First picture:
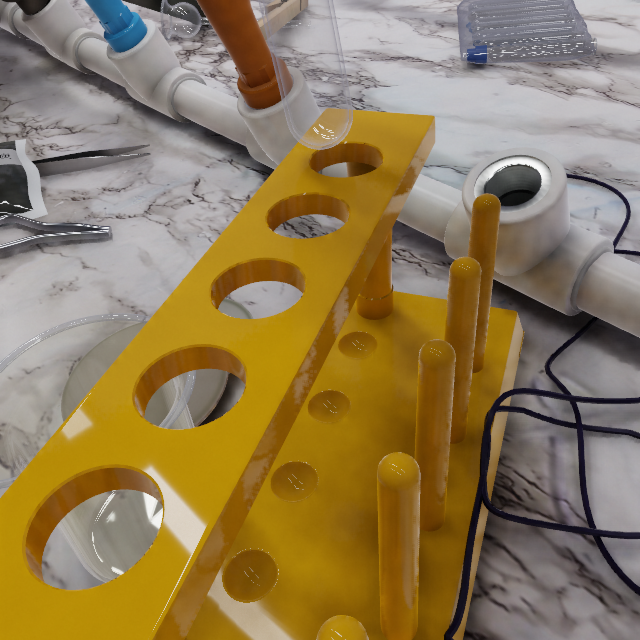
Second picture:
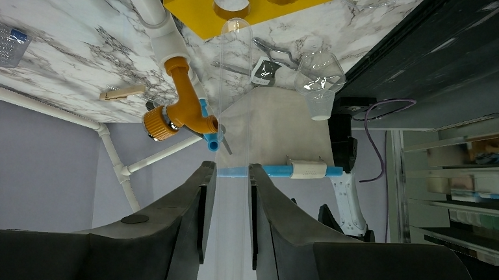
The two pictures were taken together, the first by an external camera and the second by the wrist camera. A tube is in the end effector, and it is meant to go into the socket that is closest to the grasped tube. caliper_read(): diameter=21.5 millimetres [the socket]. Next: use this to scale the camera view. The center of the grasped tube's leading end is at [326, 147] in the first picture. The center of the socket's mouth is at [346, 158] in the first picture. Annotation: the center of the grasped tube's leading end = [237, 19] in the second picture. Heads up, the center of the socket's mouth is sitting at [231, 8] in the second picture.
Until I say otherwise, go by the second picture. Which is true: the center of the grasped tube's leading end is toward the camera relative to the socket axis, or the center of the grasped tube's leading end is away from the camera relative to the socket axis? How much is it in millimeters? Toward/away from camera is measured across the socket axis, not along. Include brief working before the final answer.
The second picture: leading end at [237, 19], socket at [231, 8]
The first picture: leading end at [326, 147], socket at [346, 158]
Let g be the gap along the axis, d the offset away from the second picture's camera, and s the offset to the right in the second picture
s ≈ 3.6 mm
In the second picture it looks 5.5 mm out along the axis: 0.78 g + 0.62 d - 0.01 s = 5.5
In the first picture it looks -5.7 mm across the axis (right is positive): -0.64 d - 0.77 s = -5.7
Solving: g = 3.5 mm, d = 4.6 mm
=> 4.6 mm away
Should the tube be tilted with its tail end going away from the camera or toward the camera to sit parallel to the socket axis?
Toward
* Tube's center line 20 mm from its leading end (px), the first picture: [312, 78]
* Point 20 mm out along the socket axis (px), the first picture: [342, 93]
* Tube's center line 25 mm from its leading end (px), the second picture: [236, 61]
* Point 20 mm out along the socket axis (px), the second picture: [231, 39]
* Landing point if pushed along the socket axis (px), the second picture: [237, 14]
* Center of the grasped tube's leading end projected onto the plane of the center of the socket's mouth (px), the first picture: [327, 158]
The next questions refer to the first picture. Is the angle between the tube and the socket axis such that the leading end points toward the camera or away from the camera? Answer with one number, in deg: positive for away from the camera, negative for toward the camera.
-11
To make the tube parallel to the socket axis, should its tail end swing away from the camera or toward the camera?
Toward
